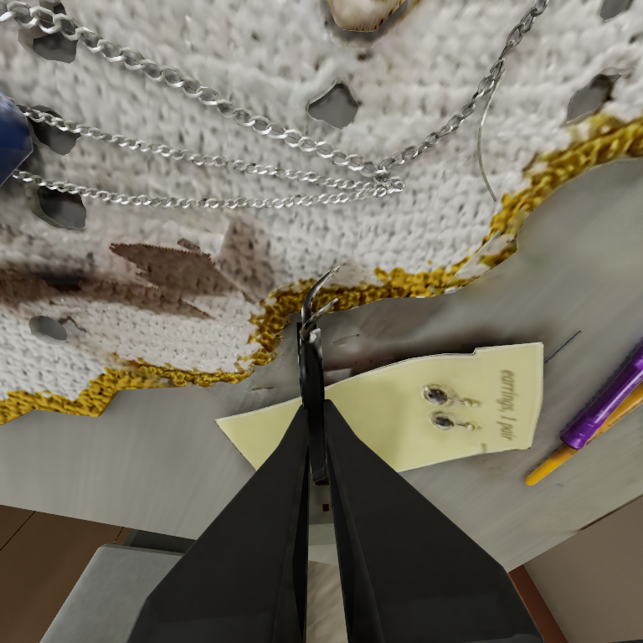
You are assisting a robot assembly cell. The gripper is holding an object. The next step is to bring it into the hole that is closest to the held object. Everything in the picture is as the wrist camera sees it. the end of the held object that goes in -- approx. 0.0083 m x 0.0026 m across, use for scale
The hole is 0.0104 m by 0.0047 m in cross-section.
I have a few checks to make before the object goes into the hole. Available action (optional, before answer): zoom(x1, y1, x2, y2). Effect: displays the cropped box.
zoom(260, 420, 360, 520)
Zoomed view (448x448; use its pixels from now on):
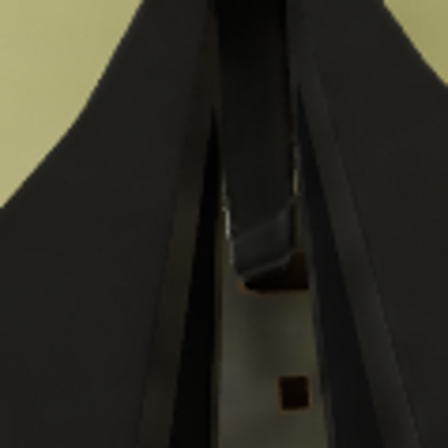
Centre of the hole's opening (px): (284, 272)
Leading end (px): (264, 269)
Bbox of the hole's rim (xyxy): [244, 253, 325, 292]
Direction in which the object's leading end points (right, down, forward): [0.02, 0.83, 0.55]
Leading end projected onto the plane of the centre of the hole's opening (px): (263, 278)

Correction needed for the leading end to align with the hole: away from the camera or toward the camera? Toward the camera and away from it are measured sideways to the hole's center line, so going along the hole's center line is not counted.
Away

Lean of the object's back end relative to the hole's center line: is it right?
No

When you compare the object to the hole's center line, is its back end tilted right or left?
Left

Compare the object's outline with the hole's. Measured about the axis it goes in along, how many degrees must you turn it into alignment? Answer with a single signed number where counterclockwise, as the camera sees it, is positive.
-10 degrees

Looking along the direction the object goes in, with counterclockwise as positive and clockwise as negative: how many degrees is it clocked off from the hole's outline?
10°

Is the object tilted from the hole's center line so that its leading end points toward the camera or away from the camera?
Away

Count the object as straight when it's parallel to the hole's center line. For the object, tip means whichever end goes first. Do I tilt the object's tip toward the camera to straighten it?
Yes.

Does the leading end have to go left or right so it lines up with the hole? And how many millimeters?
2.7 mm right

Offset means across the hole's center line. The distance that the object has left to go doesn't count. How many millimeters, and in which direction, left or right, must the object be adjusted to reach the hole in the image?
2.7 mm, right
